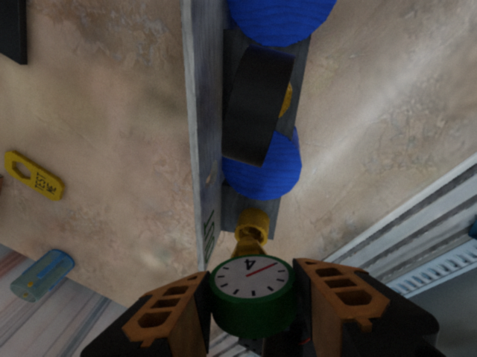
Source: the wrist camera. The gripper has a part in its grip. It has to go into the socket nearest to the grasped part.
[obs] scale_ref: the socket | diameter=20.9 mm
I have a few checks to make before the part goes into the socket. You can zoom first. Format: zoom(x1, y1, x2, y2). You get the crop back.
zoom(200, 220, 310, 330)
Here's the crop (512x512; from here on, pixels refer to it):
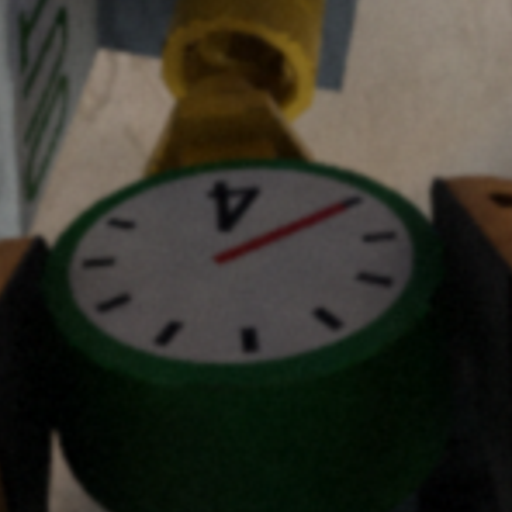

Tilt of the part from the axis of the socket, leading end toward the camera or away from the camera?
away

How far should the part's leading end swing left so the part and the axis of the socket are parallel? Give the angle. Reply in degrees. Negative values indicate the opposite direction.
-8
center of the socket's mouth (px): (236, 77)
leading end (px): (222, 109)
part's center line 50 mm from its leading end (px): (239, 265)
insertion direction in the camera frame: [0.20, -0.49, 0.85]
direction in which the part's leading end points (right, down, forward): [0.00, -0.11, 0.99]
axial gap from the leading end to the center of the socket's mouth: 7.9 mm
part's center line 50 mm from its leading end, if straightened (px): (163, 378)
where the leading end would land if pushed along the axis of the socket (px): (228, 77)
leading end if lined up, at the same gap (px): (230, 109)
